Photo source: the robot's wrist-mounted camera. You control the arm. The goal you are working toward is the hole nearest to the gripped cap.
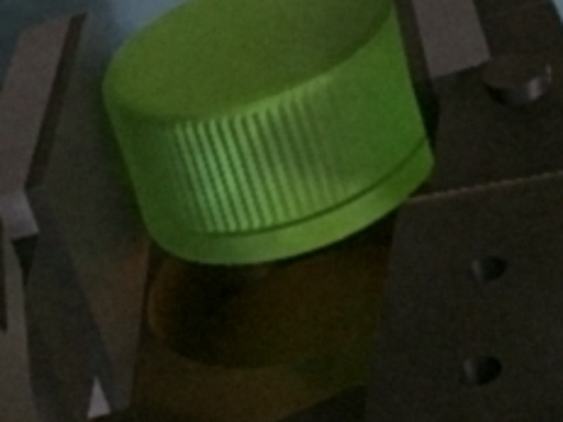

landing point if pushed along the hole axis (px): [309, 220]
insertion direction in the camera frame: [0.25, 0.90, 0.35]
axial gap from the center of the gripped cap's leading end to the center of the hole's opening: 0.6 cm
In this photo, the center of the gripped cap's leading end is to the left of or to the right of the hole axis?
right
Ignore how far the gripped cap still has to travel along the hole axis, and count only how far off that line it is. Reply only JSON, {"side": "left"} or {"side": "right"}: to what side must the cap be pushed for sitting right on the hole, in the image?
{"side": "left"}
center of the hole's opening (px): [303, 260]
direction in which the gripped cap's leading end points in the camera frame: [0.26, 0.90, 0.34]
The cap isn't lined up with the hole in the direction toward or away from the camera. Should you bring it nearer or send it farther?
Nearer
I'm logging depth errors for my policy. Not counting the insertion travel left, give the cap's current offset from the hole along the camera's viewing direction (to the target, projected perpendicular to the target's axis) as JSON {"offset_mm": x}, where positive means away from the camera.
{"offset_mm": 7}
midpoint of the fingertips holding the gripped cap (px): [264, 82]
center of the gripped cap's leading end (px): [294, 172]
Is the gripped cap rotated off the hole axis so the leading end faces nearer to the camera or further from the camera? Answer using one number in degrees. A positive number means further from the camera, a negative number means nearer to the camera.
-0.7
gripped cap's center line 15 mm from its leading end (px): [250, 39]
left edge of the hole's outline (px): [147, 314]
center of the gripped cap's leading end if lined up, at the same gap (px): [287, 211]
